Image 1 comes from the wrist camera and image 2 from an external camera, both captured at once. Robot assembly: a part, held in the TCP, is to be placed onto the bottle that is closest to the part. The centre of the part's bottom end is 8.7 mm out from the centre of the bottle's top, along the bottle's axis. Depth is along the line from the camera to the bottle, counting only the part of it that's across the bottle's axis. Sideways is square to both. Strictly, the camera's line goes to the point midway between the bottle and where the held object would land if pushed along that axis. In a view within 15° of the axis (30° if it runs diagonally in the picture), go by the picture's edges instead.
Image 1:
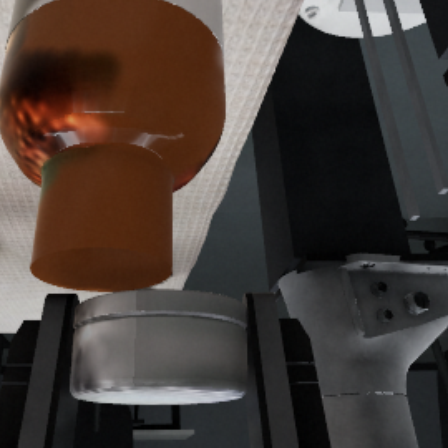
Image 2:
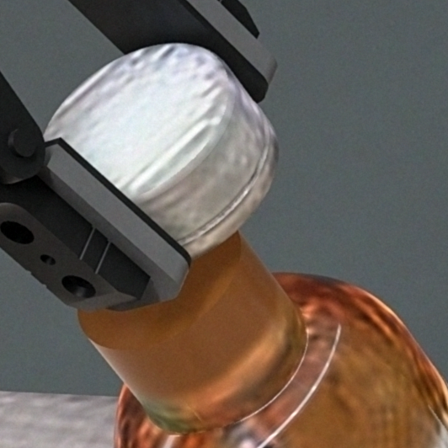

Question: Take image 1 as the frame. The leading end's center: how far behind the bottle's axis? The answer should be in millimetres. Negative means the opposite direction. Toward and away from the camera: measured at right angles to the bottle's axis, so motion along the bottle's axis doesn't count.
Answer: 2
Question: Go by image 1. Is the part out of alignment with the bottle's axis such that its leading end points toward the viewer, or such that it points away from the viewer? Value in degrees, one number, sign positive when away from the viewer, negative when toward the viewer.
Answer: -1
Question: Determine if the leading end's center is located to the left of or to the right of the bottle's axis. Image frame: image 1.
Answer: Right
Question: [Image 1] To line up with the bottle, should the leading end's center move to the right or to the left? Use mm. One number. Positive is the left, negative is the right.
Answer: 14
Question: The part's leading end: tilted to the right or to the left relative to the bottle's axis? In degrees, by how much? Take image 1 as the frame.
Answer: Right, 1 deg
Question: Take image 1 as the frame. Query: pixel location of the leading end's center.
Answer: (160, 310)
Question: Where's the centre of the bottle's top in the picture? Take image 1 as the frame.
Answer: (102, 272)
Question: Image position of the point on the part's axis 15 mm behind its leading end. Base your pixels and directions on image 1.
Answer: (161, 378)
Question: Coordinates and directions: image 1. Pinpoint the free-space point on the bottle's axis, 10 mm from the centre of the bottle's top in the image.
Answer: (100, 314)
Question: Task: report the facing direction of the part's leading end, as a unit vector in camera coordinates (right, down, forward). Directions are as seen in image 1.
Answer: [0.00, -0.88, 0.48]
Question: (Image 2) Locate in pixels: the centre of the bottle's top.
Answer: (158, 277)
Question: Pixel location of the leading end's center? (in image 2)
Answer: (179, 187)
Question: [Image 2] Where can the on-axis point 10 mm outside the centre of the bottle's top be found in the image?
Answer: (132, 242)
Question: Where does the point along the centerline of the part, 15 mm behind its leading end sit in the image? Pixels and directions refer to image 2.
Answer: (141, 133)
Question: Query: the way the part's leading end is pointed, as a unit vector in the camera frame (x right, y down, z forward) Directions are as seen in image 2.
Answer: [0.46, 0.63, 0.62]
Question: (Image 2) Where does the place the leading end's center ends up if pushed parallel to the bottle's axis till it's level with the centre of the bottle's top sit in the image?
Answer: (201, 217)
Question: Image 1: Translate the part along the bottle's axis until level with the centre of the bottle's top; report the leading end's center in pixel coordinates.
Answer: (160, 275)
